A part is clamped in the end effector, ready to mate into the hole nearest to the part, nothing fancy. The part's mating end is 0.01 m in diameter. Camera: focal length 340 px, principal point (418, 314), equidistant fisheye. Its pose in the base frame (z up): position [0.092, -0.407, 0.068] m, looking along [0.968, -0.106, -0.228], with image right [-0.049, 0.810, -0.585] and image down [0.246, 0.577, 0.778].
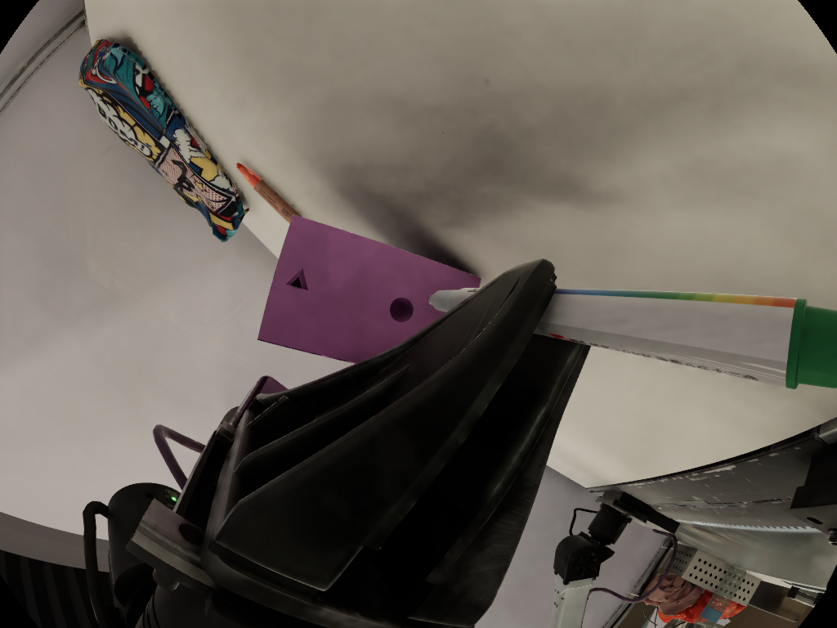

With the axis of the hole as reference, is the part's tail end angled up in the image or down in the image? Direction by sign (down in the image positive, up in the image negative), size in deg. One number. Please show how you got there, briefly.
Leading end at (429, 299)
50 mm back along its center line: (492, 305)
If it were straight, that would be at (501, 295)
The difference has a component of 10.2 px down in the image
At about 3.52 px/mm, that's 10.2 / 3.52 = 2.9 mm
Its tail end leans asin(2.9 / 50) = 3° that way, so its leading end points up in the image
So: +3
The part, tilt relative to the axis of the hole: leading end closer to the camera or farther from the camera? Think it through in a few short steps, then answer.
If it were straight, the part would be seen about 24° from end-on
It's seen about 21° from end-on
Its tail end leans 24 - 21 = 3° closer to the camera, so its leading end points farther from the camera
So: farther
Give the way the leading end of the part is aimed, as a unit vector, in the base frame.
[0.91, -0.41, -0.08]
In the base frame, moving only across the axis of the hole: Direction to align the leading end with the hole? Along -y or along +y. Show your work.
Move down in the image ≈ 4.2 mm, along [0.27, 0.59, 0.76]
Move farther from the camera ≈ -9.9 mm, along [0.32, 0.69, -0.65]
y: 4.2 × 0.59 + -9.9 × 0.69 = -4.4 mm
So: -y
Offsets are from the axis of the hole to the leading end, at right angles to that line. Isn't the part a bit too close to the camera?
No
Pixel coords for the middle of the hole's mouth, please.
(401, 309)
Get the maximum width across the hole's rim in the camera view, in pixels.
25
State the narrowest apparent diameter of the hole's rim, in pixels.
23
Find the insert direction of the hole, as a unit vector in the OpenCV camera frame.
[-0.38, -0.02, 0.92]
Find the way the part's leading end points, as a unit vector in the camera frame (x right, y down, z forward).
[-0.33, -0.08, 0.94]
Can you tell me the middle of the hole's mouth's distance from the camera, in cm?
14.5 cm
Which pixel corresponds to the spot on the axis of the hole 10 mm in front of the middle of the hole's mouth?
(410, 310)
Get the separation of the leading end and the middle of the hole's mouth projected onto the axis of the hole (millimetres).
7.2
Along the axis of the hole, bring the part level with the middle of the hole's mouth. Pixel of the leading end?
(422, 299)
